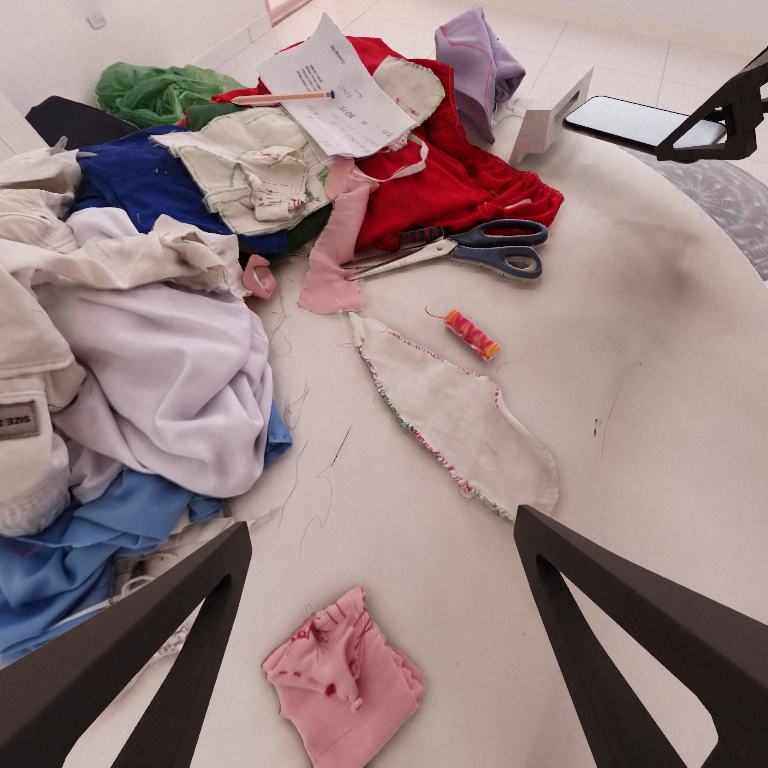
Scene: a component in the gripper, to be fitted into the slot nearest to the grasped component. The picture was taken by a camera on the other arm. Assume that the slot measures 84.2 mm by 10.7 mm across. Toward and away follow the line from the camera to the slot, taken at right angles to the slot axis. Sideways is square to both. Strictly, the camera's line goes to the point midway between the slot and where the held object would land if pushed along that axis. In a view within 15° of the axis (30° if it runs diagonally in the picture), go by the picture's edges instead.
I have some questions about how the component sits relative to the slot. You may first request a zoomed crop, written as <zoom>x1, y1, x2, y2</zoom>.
<zoom>498, 0, 768, 270</zoom>
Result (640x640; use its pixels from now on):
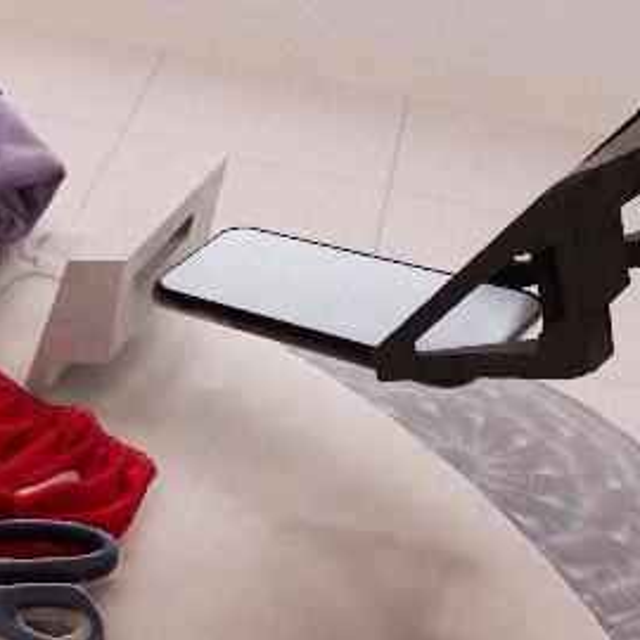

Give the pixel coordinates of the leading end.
(185, 260)

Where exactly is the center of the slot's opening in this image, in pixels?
(162, 255)

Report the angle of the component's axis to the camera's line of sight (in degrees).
68.2

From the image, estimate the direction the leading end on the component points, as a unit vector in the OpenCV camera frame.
[-0.67, -0.61, 0.42]

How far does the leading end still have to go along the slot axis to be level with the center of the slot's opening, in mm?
11.5 mm

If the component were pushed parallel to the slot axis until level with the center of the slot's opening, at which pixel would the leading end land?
(163, 260)

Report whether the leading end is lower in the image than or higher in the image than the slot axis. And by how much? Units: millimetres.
2.3 mm lower

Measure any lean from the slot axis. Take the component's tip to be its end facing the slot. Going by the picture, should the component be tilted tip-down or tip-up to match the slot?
tip-down

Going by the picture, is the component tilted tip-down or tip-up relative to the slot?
tip-up

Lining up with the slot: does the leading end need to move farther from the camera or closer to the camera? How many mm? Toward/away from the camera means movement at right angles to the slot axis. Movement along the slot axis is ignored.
Can't tell exactly from this view: probably between 10.0 mm closer and 9.0 mm farther. I'd look again from closer, or from another side.

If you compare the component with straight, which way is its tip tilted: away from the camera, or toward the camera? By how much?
Away from the camera, 7.7 degrees
